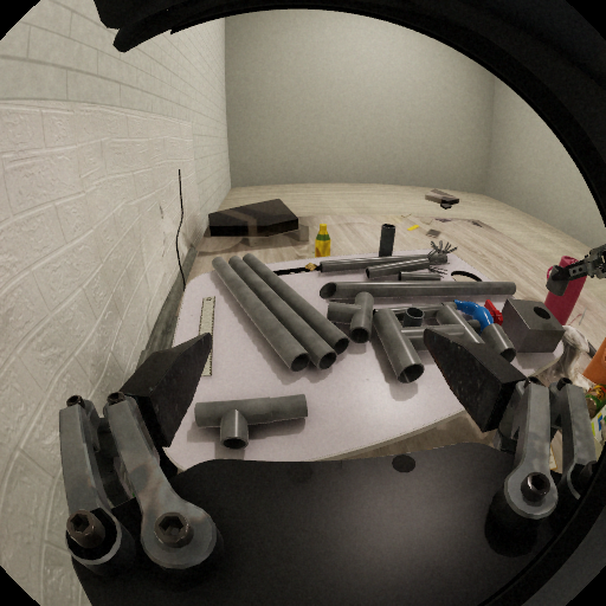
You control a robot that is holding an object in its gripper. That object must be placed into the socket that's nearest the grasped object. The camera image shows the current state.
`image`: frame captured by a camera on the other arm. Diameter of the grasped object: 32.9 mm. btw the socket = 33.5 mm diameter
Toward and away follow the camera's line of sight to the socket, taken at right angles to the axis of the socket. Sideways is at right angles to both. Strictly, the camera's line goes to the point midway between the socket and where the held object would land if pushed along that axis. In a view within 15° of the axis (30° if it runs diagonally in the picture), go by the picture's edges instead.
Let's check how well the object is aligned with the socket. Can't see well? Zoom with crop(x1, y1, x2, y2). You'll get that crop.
crop(470, 240, 590, 360)
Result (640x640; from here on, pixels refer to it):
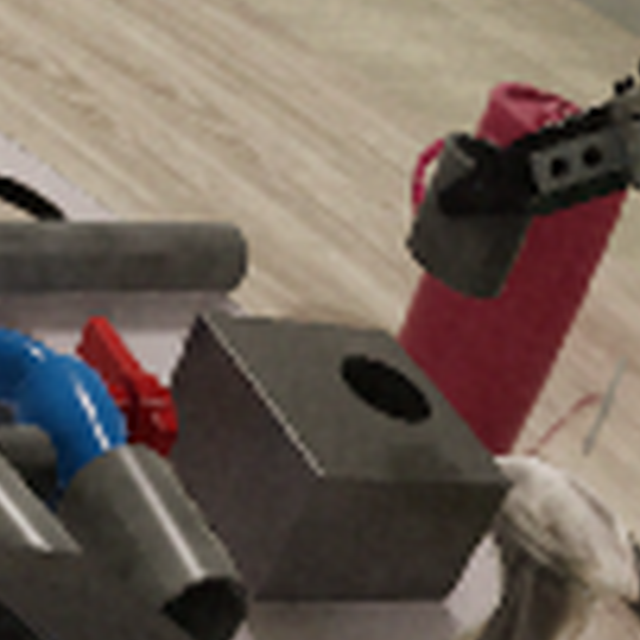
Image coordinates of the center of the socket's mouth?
(385, 388)
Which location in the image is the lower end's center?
(453, 266)
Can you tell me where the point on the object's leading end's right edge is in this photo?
(500, 294)
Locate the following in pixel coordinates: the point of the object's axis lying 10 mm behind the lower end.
(466, 235)
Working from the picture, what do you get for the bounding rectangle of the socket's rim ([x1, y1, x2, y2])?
[339, 356, 431, 423]
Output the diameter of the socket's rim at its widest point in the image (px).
105
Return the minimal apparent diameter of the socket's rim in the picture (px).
44
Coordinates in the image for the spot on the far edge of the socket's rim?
(394, 369)
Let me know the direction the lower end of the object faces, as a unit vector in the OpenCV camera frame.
[0.02, 0.82, 0.57]
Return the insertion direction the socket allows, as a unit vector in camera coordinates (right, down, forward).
[0.01, 0.83, 0.55]
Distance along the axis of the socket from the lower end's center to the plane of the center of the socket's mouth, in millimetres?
45.3 mm
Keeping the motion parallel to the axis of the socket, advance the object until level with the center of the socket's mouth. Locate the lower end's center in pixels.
(393, 403)
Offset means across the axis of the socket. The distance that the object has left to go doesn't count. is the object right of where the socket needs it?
yes
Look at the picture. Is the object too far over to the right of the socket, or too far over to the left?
right
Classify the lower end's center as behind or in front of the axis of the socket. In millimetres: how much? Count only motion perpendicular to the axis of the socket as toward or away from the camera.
Hard to tell from this view: somewhere between 11.0 mm in front and 10.0 mm behind. I'd look again from closer, or from another side.
